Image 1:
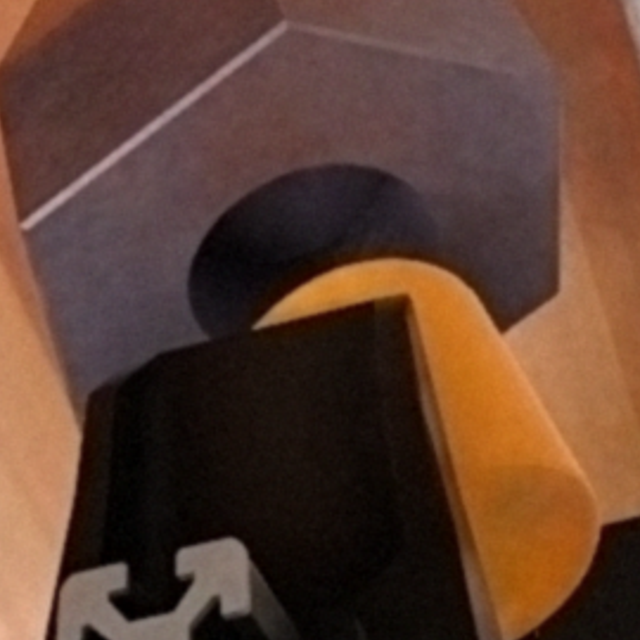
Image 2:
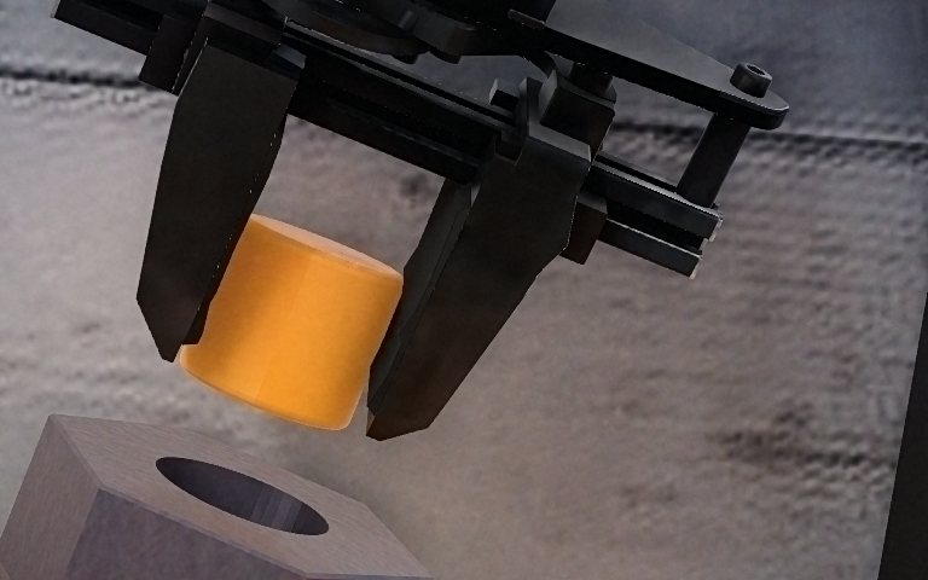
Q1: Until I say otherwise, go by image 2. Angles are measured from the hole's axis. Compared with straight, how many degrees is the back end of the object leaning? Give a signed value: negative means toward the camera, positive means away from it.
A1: +2.8°

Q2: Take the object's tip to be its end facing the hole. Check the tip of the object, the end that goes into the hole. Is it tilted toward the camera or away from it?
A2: Toward the camera

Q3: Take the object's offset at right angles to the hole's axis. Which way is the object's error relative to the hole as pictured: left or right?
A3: Left

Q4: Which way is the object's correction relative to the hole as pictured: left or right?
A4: Right
